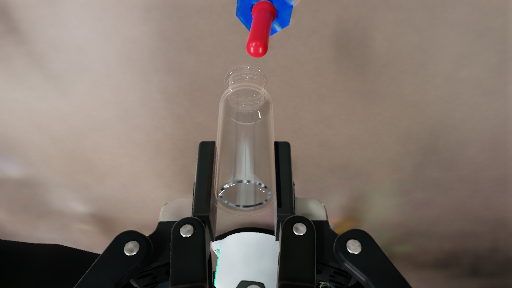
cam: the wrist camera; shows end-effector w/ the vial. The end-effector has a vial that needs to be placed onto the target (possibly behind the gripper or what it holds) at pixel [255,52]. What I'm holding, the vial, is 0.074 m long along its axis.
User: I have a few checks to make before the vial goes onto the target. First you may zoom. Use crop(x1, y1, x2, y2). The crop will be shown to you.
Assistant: crop(190, 20, 290, 120)
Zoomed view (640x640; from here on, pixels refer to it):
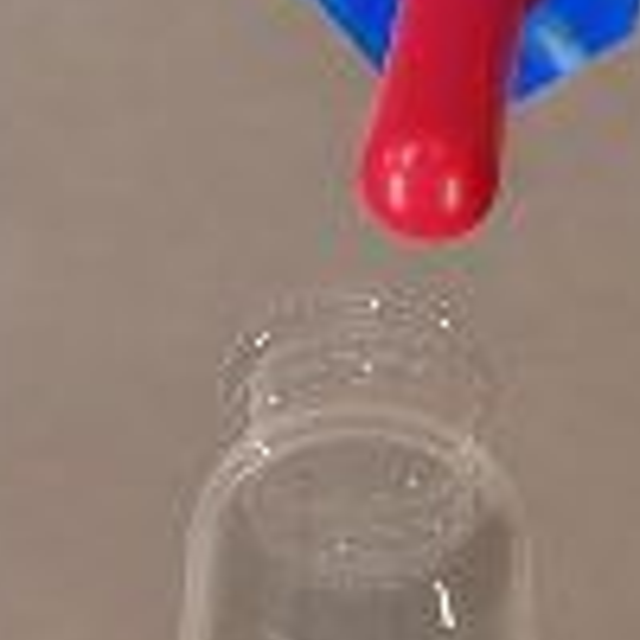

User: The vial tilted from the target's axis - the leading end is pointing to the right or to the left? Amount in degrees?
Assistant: 7.8° left

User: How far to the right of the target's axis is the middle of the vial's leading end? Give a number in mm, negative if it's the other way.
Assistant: -2

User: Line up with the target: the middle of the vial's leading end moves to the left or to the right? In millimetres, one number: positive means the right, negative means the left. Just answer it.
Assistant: 2

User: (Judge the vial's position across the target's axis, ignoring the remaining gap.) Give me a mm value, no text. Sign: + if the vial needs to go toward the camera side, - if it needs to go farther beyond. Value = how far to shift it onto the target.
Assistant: 3
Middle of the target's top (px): (422, 208)
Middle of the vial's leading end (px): (360, 388)
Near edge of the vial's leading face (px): (383, 278)
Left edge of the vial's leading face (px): (221, 370)
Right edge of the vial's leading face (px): (496, 405)
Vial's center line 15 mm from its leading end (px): (359, 514)
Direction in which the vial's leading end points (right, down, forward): [-0.01, -0.78, 0.62]
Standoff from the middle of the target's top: 21 mm
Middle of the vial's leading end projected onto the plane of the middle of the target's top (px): (394, 232)
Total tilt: 7.8°
